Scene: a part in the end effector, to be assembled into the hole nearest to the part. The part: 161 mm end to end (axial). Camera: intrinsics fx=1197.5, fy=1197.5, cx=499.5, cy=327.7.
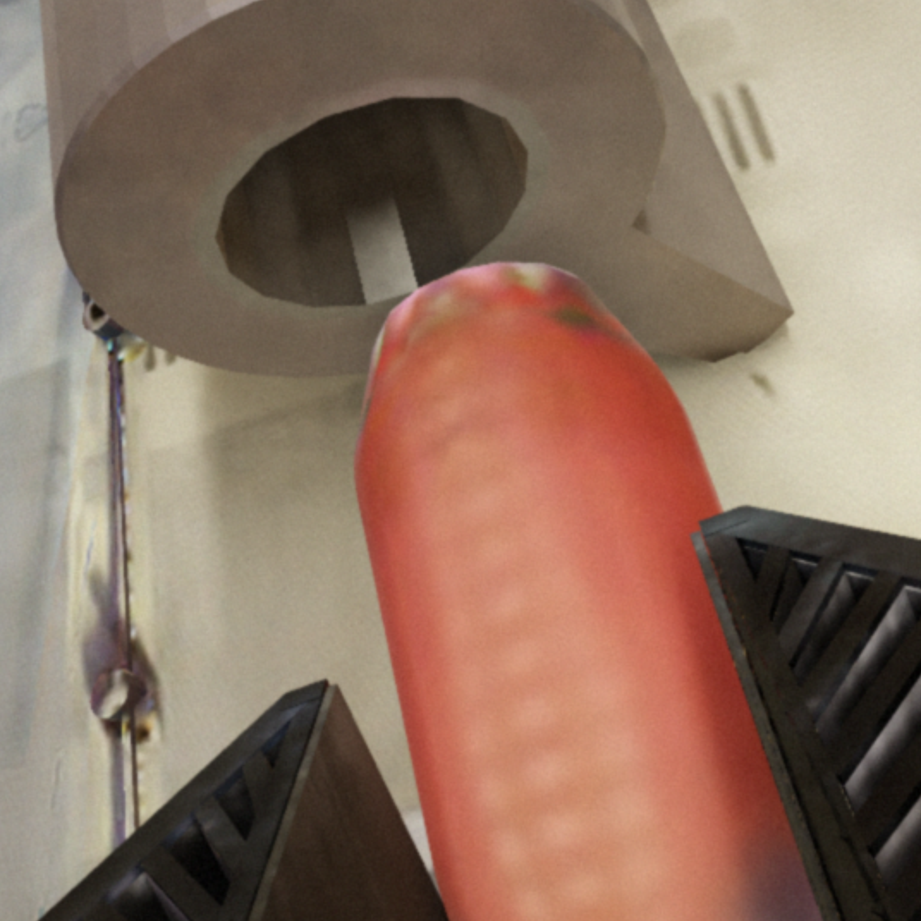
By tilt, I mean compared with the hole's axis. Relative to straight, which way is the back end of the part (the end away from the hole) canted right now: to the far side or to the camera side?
Far side
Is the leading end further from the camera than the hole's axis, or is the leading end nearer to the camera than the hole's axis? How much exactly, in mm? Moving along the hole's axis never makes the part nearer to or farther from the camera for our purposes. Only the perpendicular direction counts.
0.7 mm nearer
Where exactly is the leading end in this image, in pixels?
(468, 304)
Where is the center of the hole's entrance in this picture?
(378, 212)
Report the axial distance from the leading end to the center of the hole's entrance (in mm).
11.0
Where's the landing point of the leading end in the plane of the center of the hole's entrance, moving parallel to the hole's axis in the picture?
(435, 190)
